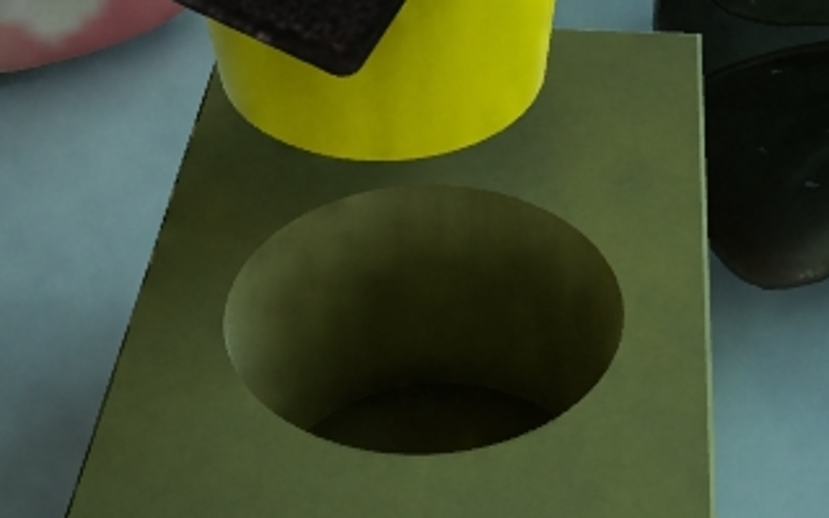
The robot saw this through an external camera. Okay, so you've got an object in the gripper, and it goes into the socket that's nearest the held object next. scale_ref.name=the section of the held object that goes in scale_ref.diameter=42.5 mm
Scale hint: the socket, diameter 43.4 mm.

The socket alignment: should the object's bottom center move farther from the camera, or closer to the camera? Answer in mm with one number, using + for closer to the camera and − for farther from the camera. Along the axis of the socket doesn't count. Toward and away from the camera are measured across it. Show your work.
Bottom at (384, 63), socket at (425, 308)
Gap along the axis ≈ 13.2 mm
Pushed straight in, it lands at (391, 159)
Its miss has a component of 150.4 px farther from the camera
Scale that way ≈ 5.59 px/mm
Offset = 150.4 / 5.59 = 26.9 mm
Final answer: 26.9

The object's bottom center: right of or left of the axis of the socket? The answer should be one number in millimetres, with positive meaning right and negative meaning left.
-2.6

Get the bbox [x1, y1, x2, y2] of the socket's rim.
[223, 185, 623, 454]

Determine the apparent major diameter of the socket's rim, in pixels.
400 px

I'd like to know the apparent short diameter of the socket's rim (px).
268 px

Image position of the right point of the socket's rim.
(622, 296)

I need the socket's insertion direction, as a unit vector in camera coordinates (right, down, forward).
[-0.02, 0.65, 0.76]

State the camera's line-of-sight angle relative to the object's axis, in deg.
57°

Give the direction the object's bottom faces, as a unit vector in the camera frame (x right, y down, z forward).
[-0.04, 0.64, 0.76]
